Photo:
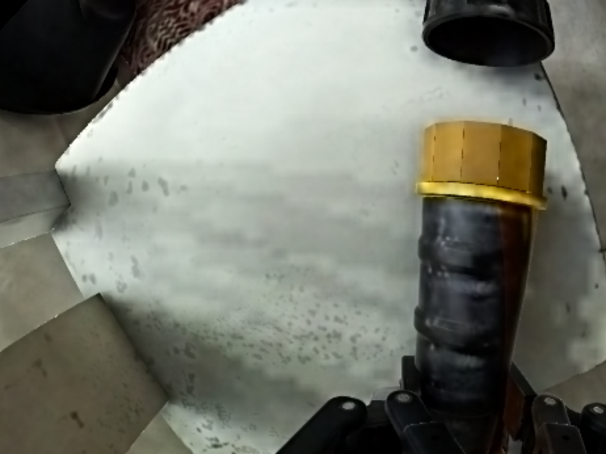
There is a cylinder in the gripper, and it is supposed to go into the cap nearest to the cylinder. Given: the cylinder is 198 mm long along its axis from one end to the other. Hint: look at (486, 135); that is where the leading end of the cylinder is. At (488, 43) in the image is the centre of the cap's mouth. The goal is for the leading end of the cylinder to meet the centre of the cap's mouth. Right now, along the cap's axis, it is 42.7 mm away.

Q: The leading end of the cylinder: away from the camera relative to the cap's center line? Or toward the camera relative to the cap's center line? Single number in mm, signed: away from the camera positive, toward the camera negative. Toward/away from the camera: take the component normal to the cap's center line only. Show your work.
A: Leading end at (486, 135), cap at (488, 43)
Gap along the axis ≈ 42.7 mm
Pushed straight in, it lands at (489, 40)
Its miss has a component of 3.3 px toward the camera
Scale that way ≈ 1.02 px/mm
Offset = 3.3 / 1.02 = 3.2 mm
So: -3.2
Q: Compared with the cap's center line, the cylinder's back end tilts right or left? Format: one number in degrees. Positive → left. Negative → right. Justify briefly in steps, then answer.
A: Leading end at (486, 135)
50 mm back along its center line: (475, 260)
If it were straight, that would be at (476, 260)
The difference has a component of 1.7 px left
At about 2.55 px/mm, that's 1.7 / 2.55 = 0.7 mm
Its back end leans asin(0.7 / 50) = 1° that way, so its leading end points right
So: 1
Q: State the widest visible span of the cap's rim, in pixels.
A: 120
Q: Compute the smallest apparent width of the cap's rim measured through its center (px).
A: 48
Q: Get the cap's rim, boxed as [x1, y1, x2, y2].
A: [427, 16, 547, 65]
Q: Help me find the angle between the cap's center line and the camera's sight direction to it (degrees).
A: 63
